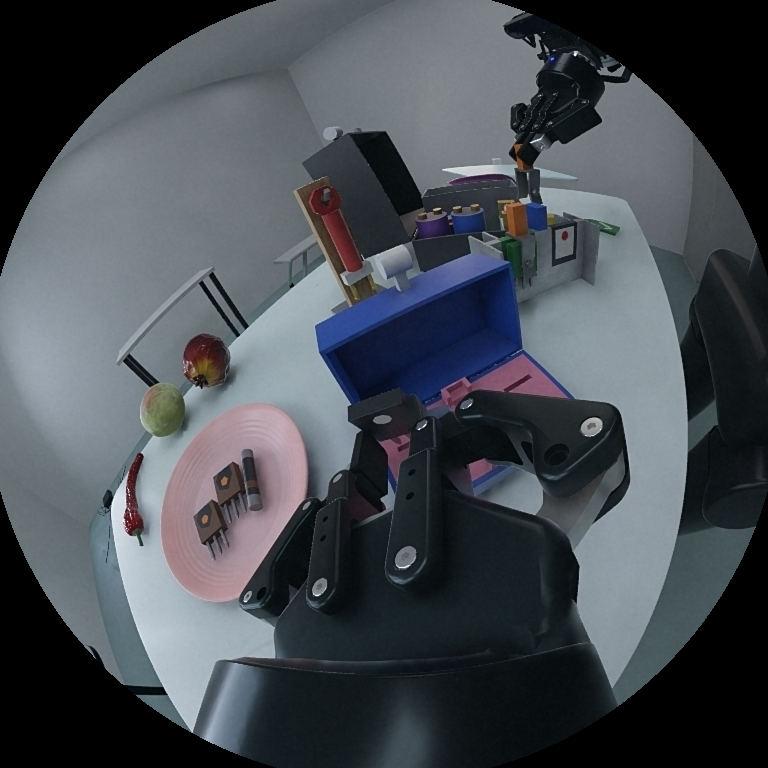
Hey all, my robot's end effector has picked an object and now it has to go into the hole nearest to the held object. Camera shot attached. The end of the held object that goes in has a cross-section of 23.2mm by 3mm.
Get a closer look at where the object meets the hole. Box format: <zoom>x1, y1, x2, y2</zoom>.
<zoom>350, 340, 490, 480</zoom>
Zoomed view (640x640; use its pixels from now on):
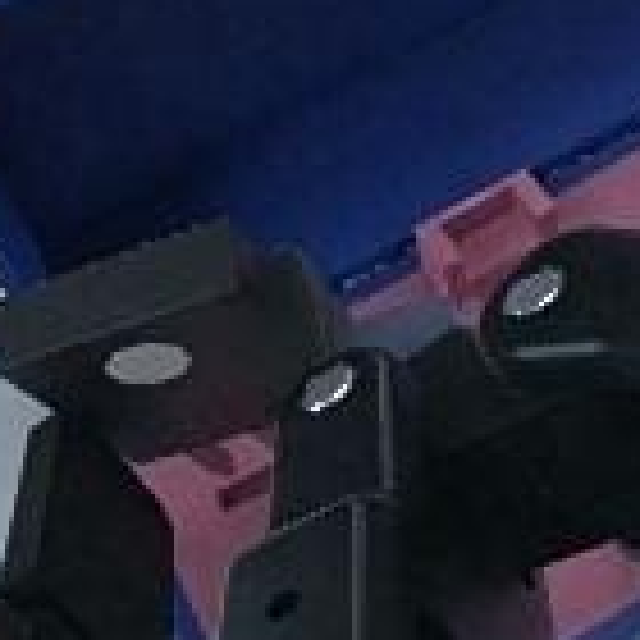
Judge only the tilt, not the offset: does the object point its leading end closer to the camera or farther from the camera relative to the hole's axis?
farther
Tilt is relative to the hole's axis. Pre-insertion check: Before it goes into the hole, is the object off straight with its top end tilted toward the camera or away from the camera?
Its top end is tilted 5° toward the camera.
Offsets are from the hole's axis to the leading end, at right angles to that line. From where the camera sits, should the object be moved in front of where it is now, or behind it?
behind
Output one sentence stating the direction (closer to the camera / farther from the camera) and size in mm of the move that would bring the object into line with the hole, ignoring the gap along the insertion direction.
Move it 2 mm farther from the camera.
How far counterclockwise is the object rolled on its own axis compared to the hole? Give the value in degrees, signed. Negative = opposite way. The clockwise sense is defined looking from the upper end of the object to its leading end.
-18
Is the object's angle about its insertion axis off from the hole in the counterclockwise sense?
No.
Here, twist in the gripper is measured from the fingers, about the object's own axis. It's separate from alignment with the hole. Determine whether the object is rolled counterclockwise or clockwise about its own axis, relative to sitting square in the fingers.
clockwise
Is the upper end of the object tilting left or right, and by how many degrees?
Left, 12 degrees
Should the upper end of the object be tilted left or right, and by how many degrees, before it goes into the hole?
Right, 12 degrees
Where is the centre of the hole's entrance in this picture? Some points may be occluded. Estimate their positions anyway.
[295, 464]
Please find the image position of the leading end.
[296, 452]
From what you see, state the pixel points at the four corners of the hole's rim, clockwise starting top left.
[213, 492], [365, 413], [377, 435], [223, 514]
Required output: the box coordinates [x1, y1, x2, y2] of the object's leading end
[226, 424, 369, 478]
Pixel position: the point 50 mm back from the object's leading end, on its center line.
[122, 310]
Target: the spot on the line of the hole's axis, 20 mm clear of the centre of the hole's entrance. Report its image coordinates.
[261, 394]
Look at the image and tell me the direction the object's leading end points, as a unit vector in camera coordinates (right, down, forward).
[0.47, 0.47, 0.75]
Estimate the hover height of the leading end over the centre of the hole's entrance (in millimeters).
5 mm
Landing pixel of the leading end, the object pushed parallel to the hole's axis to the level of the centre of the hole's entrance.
[305, 469]
